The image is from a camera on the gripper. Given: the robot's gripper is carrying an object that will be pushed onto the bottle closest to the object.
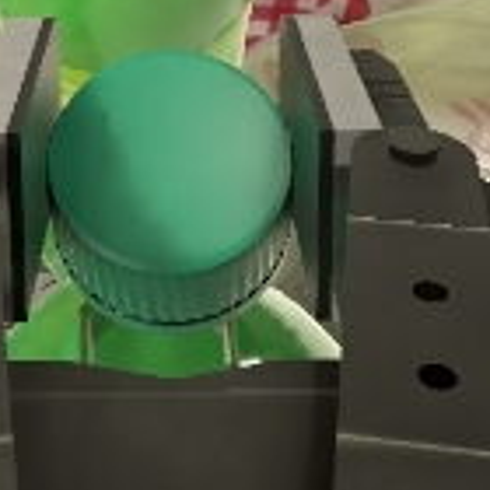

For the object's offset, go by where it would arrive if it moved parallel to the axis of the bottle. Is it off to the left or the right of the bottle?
right

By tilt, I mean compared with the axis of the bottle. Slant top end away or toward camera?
away

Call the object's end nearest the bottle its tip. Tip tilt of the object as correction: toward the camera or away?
As correction, the tip should be tilted 4° toward the camera.

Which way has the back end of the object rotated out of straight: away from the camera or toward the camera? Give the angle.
Toward the camera, 4°
